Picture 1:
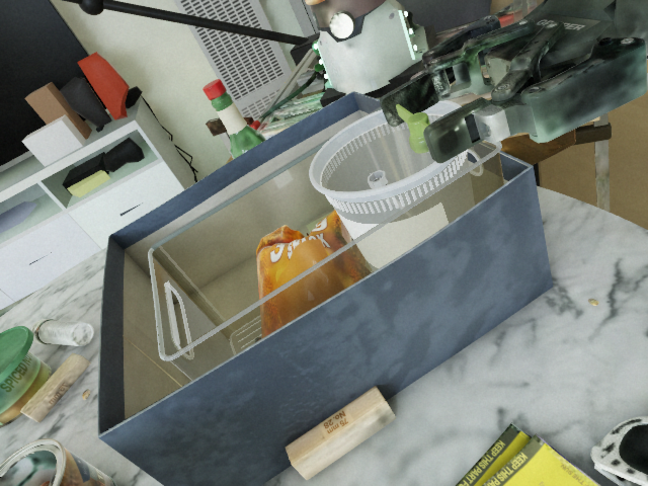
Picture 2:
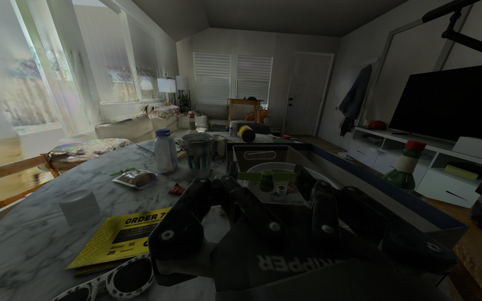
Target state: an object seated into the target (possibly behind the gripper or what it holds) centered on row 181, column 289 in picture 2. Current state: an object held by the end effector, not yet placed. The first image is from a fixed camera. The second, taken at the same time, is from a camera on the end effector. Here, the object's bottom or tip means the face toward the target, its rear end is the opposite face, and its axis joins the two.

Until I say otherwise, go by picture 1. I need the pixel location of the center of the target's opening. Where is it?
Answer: (384, 142)

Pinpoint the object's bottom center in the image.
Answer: (425, 147)

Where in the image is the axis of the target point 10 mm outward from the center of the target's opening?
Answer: (379, 130)

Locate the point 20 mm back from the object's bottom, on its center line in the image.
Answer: (417, 119)

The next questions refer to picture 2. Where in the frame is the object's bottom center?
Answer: (265, 188)

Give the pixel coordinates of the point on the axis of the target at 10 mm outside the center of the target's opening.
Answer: (291, 174)

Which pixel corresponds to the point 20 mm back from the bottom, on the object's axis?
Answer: (267, 173)

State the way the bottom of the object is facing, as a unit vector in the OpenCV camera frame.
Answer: [-0.02, 0.93, 0.37]

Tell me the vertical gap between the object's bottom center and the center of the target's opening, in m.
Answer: 0.000 m

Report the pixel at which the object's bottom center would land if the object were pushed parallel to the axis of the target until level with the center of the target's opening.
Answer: (265, 188)

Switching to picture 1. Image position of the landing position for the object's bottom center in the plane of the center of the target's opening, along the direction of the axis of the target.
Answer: (425, 147)

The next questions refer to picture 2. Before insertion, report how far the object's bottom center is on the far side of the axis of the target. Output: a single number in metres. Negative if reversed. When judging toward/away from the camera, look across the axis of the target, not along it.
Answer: -0.026

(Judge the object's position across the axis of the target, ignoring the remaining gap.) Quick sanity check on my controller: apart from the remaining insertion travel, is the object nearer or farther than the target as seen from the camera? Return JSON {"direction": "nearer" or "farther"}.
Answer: {"direction": "nearer"}

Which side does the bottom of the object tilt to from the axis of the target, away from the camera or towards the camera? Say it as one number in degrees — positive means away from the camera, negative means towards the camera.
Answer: 2

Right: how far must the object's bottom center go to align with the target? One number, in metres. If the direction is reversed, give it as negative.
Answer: 0.026

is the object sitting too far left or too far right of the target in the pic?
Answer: too far left
